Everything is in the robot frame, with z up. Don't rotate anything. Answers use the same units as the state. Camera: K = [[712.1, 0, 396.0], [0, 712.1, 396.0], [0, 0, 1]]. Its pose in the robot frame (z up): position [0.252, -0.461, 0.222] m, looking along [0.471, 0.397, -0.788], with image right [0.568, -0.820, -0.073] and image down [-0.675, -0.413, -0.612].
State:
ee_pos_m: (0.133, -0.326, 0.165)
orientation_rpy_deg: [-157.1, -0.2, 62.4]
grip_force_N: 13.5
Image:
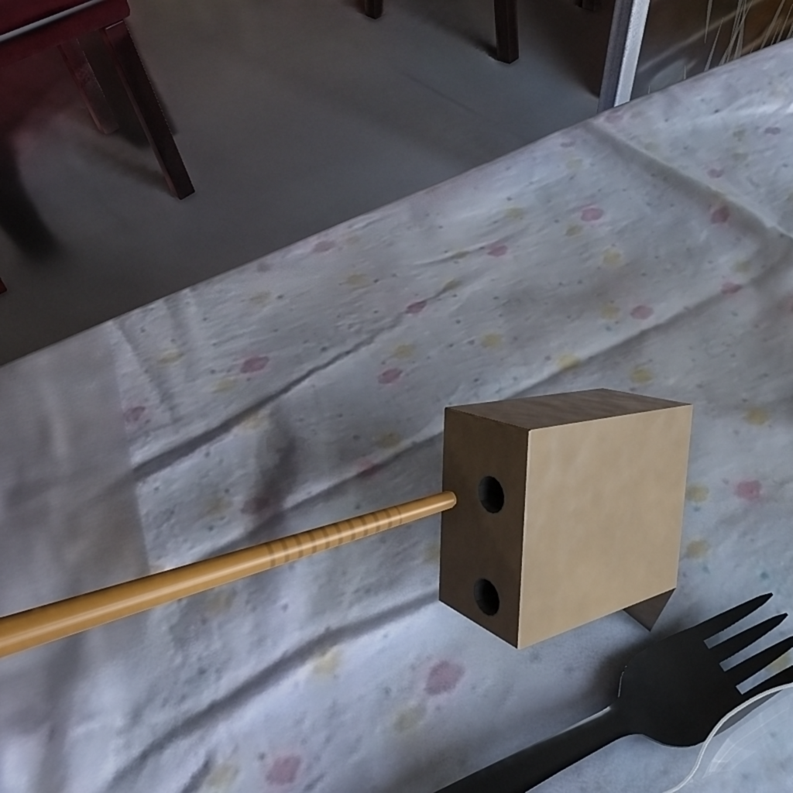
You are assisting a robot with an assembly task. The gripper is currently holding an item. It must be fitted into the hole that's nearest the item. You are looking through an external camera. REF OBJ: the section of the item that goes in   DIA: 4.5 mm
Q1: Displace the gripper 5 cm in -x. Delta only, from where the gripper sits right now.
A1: (-0.050, 0.000, 0.000)

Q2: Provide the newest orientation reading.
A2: [-157.1, -0.2, 62.4]

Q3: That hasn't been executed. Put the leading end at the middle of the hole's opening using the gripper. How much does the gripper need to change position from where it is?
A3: (0.010, -0.003, -0.011)
